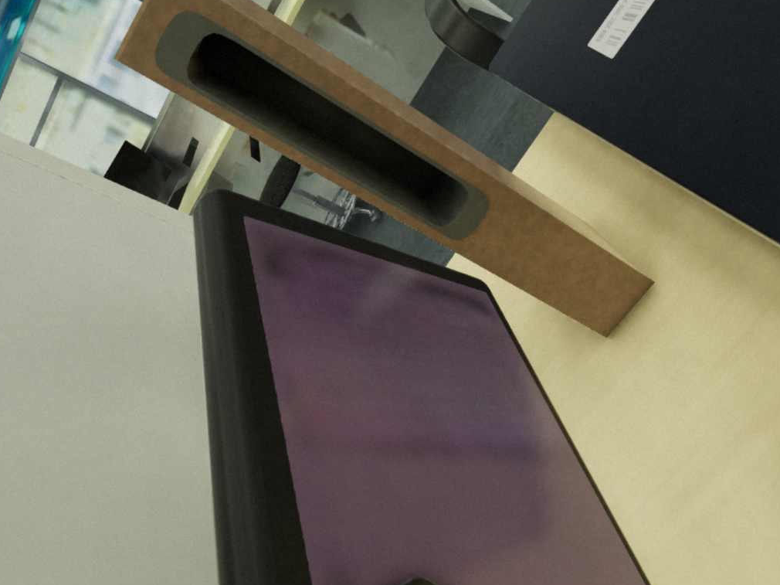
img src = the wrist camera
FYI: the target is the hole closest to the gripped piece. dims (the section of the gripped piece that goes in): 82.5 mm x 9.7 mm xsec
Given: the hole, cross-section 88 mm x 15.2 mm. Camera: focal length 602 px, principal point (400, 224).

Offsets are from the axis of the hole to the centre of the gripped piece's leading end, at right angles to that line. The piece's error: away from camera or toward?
Away from the camera.
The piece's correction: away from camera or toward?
Toward the camera.
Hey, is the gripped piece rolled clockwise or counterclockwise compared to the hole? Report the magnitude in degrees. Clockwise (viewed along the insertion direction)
counterclockwise, 1.7 degrees
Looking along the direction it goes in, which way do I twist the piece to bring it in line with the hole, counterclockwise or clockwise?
Twist it 1.7° clockwise.
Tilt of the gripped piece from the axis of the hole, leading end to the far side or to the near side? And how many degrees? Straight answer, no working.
near side, 18.0 degrees
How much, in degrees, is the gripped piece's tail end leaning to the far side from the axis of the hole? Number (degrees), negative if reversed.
18.0
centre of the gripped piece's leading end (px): (359, 248)
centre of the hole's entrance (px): (340, 139)
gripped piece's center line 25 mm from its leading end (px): (388, 328)
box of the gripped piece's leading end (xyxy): [192, 179, 483, 296]
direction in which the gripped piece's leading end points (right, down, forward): [-0.29, -0.65, 0.70]
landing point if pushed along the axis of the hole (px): (342, 193)
